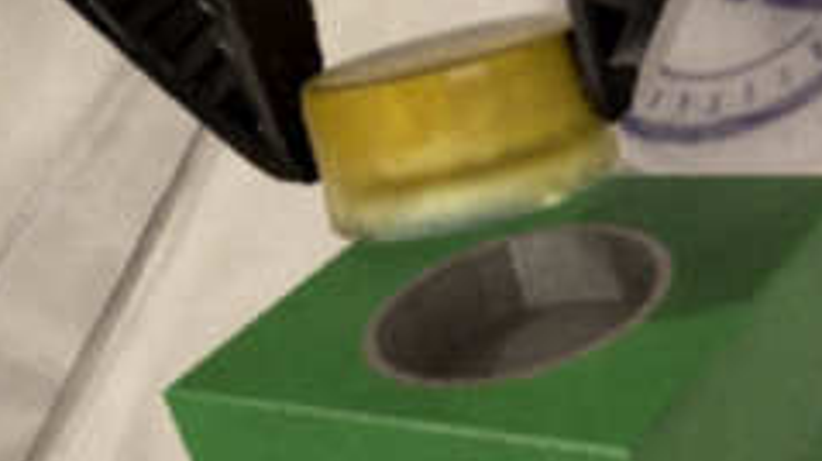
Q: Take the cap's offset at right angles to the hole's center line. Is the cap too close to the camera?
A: Yes.

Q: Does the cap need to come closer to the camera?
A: No.

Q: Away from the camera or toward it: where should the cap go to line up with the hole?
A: Away from it

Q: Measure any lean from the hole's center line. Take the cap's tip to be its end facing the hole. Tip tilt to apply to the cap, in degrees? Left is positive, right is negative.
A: -3°

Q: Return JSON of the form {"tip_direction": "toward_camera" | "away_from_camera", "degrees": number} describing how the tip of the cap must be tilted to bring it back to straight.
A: {"tip_direction": "away_from_camera", "degrees": 8}

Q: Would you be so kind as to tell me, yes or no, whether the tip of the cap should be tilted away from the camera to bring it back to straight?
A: Yes

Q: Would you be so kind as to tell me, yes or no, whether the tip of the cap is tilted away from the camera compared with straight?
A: No
